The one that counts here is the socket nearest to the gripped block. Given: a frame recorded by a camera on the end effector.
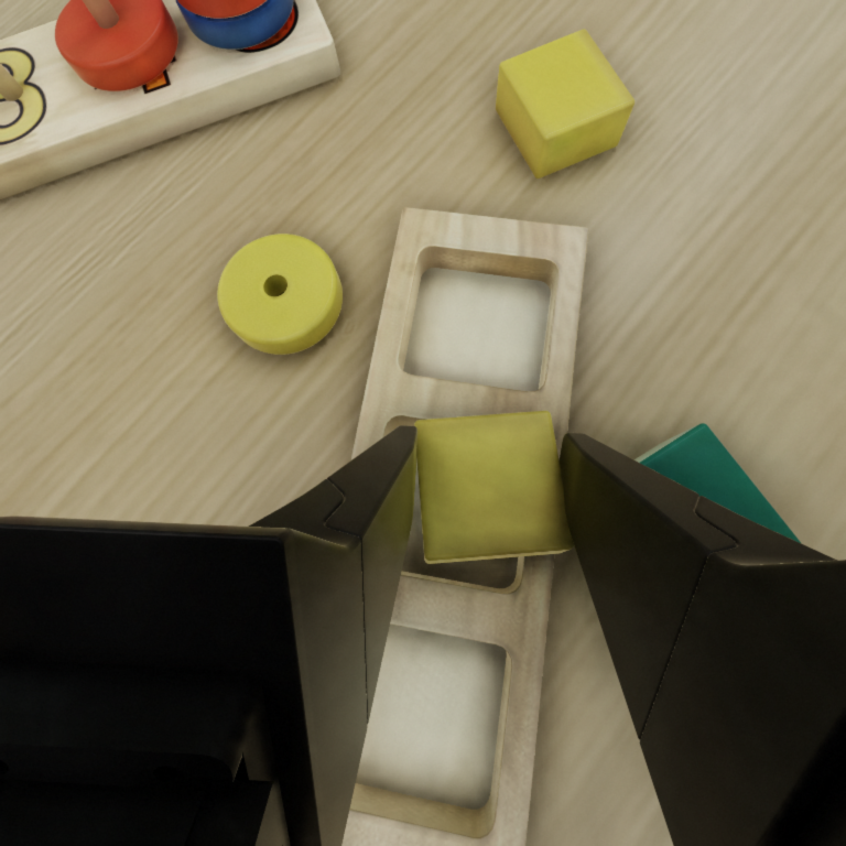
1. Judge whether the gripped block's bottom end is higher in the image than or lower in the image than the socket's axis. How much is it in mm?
1.7 mm higher
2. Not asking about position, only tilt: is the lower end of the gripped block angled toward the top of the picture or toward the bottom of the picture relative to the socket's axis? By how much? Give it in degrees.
6 deg down
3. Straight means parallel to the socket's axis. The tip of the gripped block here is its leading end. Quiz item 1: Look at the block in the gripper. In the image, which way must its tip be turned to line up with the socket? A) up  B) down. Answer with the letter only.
A
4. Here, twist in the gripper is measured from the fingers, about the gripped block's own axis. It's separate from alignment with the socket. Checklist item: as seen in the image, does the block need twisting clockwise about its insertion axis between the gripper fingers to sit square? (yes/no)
Yes
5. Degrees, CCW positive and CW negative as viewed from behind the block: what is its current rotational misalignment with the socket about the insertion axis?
14°
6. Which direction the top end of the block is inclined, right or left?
It is inclined to the right.
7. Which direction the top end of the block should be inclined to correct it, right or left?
It should be inclined to the left.
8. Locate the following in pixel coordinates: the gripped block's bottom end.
(485, 491)
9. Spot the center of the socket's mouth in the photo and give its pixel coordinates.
(450, 500)
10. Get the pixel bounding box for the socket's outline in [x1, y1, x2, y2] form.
[357, 412, 539, 597]
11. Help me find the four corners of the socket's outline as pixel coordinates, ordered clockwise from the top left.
(387, 412), (539, 436), (520, 597), (357, 567)
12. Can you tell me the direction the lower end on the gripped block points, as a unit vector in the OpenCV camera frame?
[0.00, 0.34, 0.94]
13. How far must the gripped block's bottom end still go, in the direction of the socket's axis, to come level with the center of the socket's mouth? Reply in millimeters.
Hard to tell when looking along the axis: probably 0 to 13 mm. A look from the side would help.
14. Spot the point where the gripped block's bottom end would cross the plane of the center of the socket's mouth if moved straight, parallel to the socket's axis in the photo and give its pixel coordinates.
(484, 493)
